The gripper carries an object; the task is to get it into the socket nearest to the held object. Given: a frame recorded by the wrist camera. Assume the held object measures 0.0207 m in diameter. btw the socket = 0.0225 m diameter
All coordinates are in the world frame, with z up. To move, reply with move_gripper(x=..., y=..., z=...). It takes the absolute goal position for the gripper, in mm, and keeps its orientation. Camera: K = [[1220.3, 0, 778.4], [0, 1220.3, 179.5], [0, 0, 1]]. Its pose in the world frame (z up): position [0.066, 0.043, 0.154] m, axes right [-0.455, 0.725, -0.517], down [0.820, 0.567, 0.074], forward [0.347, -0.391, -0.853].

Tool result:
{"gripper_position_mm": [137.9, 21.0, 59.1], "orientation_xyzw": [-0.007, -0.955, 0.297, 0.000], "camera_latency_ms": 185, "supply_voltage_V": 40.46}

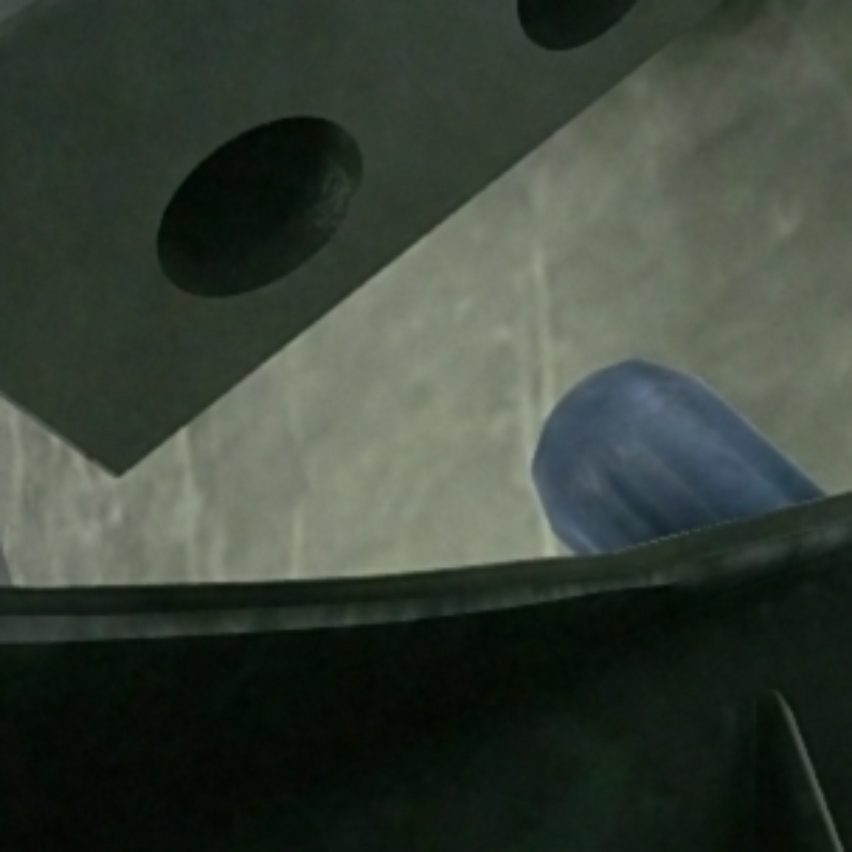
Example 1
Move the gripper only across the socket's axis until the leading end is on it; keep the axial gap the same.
move_gripper(x=135.8, y=21.0, z=74.2)
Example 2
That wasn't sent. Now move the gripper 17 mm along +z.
move_gripper(x=137.9, y=21.0, z=76.1)
